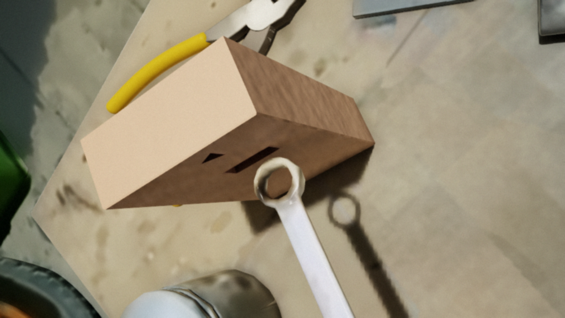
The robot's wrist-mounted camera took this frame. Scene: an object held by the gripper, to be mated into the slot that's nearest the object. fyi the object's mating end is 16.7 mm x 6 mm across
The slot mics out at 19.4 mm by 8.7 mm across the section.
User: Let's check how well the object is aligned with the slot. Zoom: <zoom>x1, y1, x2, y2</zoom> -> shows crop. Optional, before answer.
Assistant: <zoom>140, 38, 420, 318</zoom>
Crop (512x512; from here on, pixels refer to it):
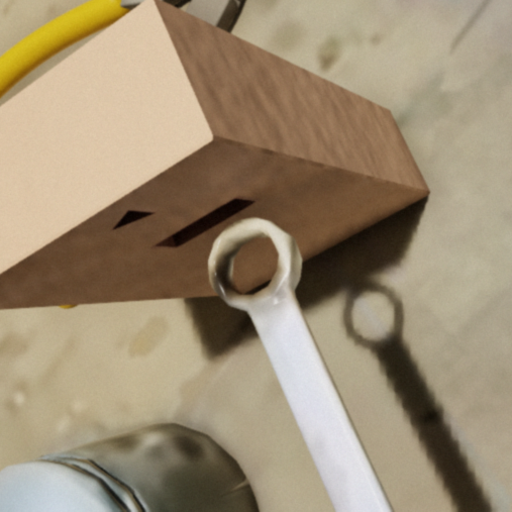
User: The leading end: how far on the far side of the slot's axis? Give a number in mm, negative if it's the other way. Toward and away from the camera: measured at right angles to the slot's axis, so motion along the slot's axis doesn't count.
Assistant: -2.1
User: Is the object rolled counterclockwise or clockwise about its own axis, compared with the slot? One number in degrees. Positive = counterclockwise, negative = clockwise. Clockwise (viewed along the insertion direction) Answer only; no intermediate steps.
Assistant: -7
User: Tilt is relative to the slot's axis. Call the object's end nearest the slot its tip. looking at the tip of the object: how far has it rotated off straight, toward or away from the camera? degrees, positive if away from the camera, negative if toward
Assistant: +9°
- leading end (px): [238, 227]
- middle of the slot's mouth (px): [205, 223]
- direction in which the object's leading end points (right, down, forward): [-0.39, -0.84, 0.38]
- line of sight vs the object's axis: 67°
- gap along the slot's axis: 3.6 mm
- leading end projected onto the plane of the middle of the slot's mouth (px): [230, 209]
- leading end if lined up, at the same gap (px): [212, 241]
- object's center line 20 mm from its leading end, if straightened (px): [280, 326]
